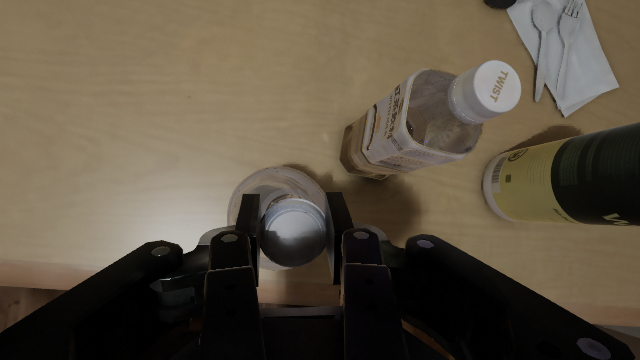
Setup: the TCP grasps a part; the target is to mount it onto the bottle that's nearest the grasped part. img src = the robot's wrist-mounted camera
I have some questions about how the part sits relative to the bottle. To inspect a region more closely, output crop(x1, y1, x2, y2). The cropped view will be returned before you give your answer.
crop(230, 170, 360, 300)
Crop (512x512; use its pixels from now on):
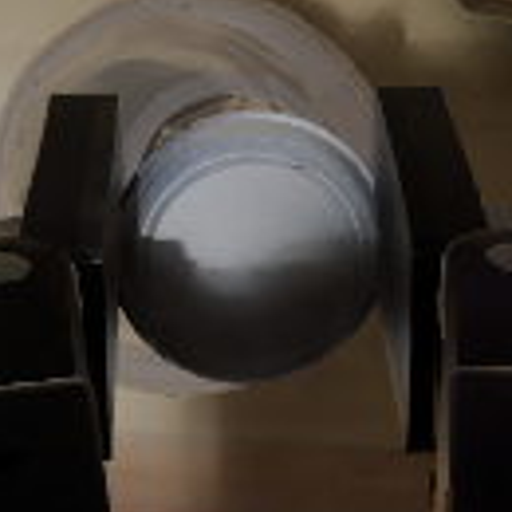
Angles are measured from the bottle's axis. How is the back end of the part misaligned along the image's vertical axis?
Tilted down
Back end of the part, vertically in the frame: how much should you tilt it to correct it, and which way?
5.3°, up
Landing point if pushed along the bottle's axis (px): [217, 229]
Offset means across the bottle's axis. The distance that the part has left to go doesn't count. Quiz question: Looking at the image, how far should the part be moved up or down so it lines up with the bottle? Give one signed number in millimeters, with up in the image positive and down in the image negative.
+4.7 mm
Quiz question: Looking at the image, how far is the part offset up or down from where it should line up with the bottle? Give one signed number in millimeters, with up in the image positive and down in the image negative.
-4.7 mm
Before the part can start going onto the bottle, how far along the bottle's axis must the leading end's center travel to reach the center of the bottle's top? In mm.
Can't tell exactly from nearly end-on: about 14 to 34 mm. A side view would help.
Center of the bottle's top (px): [236, 192]
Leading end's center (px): [251, 241]
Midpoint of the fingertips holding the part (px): [248, 171]
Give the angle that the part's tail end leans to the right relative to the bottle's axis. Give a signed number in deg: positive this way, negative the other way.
-6.0
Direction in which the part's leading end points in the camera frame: [-0.10, 0.00, 0.99]
